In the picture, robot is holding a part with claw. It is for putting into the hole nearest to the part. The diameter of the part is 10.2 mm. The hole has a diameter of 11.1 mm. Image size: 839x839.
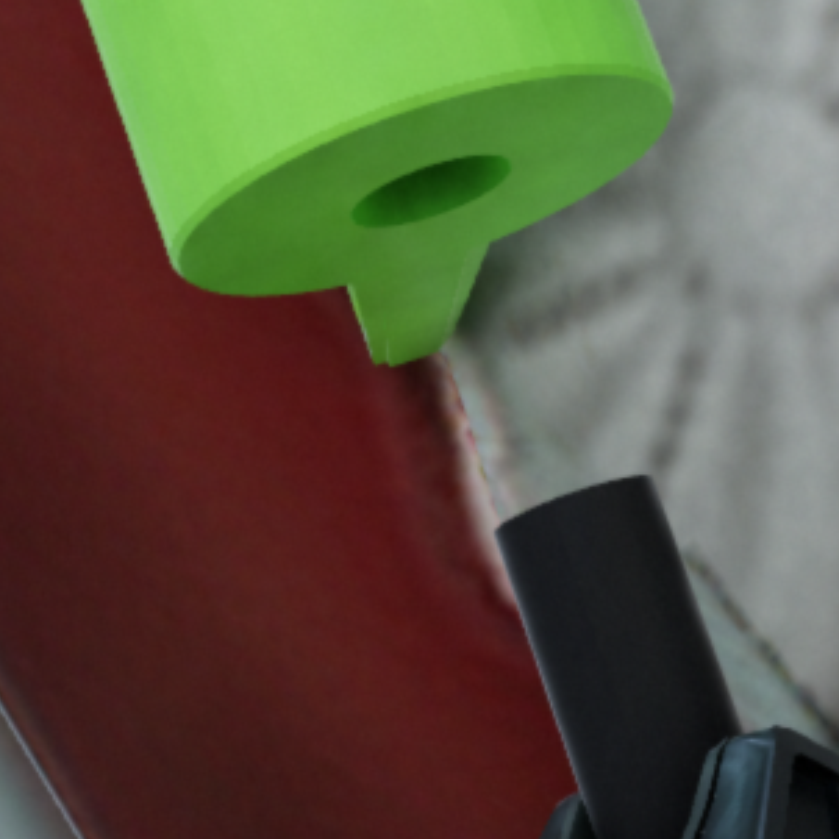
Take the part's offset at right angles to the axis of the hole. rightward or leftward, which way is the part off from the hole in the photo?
rightward
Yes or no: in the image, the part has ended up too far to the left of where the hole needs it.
No
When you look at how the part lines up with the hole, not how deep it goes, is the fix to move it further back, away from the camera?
Yes
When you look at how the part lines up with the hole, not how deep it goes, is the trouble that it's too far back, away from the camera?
No
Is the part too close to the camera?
Yes.
